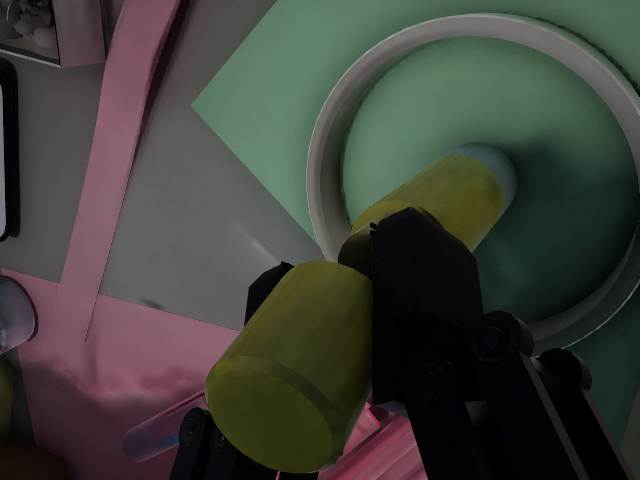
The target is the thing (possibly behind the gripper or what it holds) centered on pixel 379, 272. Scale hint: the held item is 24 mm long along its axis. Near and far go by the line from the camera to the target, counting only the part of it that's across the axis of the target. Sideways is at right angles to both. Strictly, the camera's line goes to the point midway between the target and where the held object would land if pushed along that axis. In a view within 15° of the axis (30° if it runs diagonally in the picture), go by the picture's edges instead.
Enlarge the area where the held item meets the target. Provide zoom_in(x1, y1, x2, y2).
zoom_in(170, 160, 460, 450)
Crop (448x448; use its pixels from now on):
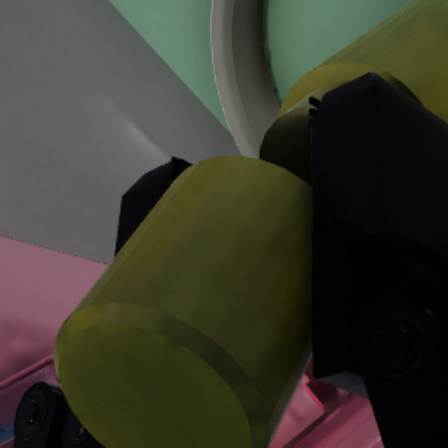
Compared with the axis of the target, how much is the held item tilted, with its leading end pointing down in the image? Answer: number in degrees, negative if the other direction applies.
-10
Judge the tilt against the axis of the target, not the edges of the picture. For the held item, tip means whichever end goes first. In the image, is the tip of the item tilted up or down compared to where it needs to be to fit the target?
up
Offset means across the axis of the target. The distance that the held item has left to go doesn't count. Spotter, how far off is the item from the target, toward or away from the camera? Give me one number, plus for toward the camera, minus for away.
-3.3 mm
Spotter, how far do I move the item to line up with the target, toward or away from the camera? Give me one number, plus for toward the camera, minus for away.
+3.3 mm
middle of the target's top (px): (323, 174)
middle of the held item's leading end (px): (255, 239)
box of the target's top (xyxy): [258, 105, 392, 239]
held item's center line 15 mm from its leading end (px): (195, 336)
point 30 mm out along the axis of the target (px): (192, 297)
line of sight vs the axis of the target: 32°
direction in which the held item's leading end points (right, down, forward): [0.39, -0.51, 0.77]
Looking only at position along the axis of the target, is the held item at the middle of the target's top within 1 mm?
no
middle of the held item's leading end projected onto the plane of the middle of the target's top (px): (305, 191)
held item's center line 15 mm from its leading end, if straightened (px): (183, 308)
